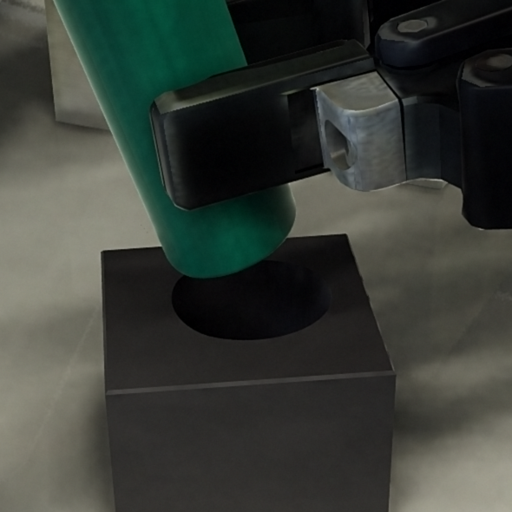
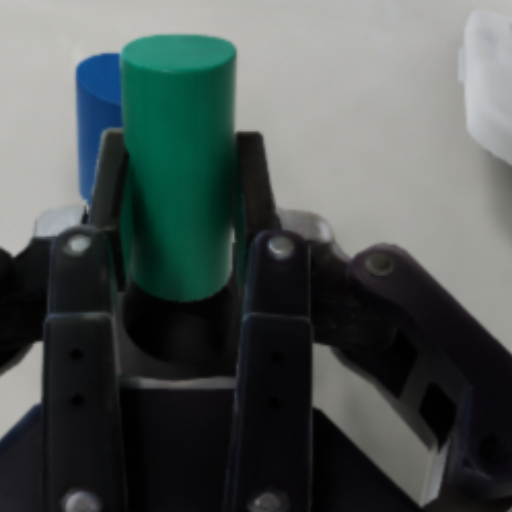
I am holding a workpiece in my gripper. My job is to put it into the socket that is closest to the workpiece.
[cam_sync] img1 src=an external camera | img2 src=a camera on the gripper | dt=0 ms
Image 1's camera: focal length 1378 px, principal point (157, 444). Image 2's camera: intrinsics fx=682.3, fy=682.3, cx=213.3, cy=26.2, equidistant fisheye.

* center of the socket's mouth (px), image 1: (249, 297)
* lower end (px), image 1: (229, 230)
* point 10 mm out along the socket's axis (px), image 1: (249, 253)
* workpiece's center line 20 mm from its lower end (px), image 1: (196, 148)
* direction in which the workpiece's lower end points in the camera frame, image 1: [0.34, 0.66, 0.68]
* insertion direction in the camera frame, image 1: [0.05, 0.81, 0.58]
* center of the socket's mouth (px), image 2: (179, 312)
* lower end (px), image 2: (182, 270)
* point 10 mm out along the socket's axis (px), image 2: (182, 294)
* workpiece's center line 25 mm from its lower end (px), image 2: (181, 191)
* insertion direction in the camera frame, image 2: [-0.11, 0.81, 0.57]
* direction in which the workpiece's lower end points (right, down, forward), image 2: [-0.01, 0.96, 0.28]
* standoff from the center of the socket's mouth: 15.8 mm
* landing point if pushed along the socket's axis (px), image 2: (178, 300)
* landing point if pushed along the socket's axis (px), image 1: (231, 301)
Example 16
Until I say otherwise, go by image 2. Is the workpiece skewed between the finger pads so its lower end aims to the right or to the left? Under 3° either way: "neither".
neither
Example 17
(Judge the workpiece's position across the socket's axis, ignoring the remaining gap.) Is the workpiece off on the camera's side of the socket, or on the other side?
the other side
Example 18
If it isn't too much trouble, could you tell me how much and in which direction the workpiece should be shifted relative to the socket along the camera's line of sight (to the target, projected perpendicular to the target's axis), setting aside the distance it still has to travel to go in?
4.0 mm toward the camera
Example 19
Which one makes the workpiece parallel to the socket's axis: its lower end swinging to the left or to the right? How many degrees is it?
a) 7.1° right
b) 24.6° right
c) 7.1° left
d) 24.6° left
c
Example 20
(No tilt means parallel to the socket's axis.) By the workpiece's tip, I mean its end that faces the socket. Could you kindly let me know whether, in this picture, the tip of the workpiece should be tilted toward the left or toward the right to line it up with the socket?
The tip should be tilted toward the left.
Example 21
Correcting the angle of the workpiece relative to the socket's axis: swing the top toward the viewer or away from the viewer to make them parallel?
toward
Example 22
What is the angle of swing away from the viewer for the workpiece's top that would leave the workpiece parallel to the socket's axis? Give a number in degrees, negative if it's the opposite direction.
-18.2
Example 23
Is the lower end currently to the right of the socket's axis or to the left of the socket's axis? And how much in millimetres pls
left, 0.8 mm
